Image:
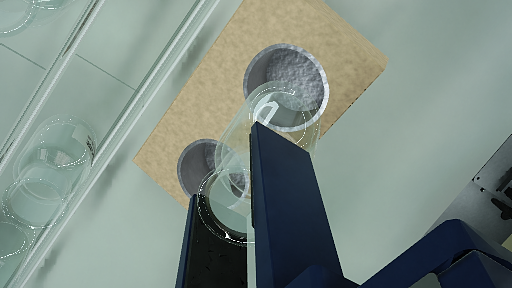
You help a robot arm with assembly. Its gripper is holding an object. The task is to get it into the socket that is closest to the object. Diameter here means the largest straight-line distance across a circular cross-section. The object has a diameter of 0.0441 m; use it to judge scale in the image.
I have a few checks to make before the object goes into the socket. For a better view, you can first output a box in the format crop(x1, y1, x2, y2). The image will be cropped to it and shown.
crop(150, 20, 410, 280)
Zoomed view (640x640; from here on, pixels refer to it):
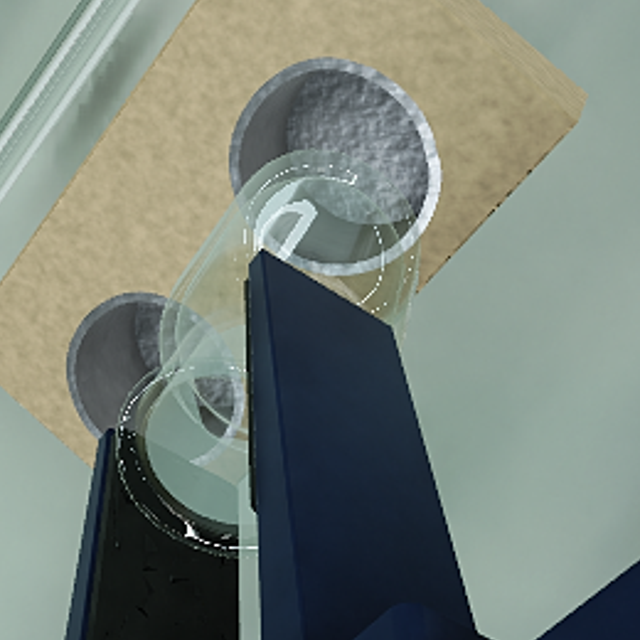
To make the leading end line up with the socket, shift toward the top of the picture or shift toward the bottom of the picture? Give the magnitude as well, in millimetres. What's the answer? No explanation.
Up, 13.4 mm
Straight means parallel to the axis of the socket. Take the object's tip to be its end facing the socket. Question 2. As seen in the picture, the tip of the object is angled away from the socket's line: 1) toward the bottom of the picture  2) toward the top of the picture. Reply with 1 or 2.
2
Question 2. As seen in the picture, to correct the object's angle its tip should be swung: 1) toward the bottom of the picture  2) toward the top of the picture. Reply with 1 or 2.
1
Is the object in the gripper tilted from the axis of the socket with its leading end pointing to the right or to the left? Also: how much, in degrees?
Left, 5.6°
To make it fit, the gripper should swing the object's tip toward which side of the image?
Right
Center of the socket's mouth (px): [331, 169]
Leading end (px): [323, 242]
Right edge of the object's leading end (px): [422, 247]
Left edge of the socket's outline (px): [237, 163]
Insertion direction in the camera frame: [0.32, -0.31, 0.90]
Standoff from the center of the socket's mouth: 13.6 mm
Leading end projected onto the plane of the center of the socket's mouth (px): [338, 226]
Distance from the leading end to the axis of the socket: 13.6 mm
